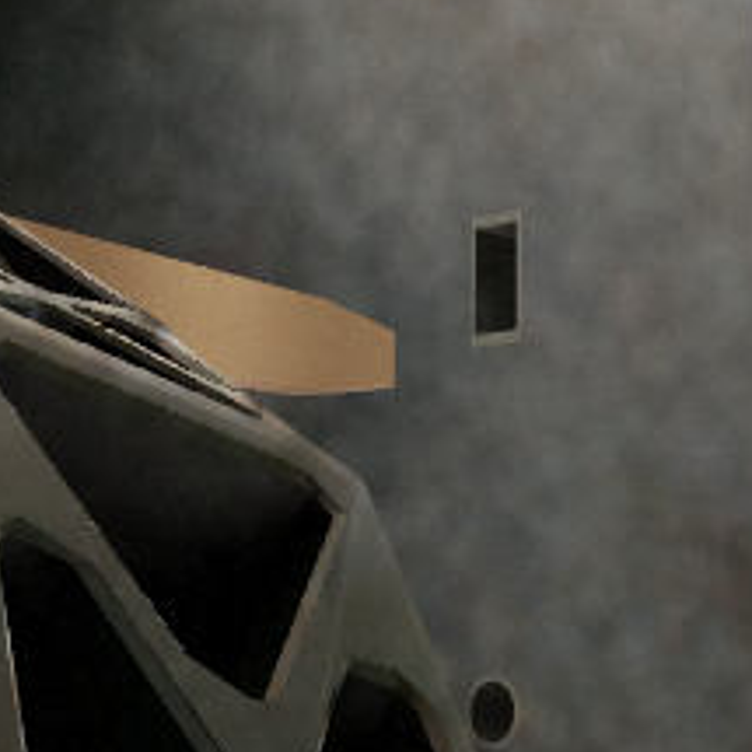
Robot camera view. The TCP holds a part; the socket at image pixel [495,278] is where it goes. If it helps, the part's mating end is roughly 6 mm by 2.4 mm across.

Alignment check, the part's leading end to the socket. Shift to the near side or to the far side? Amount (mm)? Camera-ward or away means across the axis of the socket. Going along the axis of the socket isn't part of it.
6.9 mm to the far side
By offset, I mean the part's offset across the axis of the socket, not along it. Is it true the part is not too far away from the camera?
Yes
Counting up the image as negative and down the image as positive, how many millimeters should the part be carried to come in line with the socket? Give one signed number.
-6.5 mm
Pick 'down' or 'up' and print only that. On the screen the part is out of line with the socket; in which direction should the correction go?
up
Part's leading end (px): (379, 361)
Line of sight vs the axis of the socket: 43 degrees
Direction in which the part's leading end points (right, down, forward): [0.75, 0.25, 0.62]
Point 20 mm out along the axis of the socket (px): (272, 222)
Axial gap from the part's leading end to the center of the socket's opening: 15.6 mm
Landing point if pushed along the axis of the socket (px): (553, 397)
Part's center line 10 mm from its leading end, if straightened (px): (254, 335)
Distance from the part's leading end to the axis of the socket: 9.5 mm
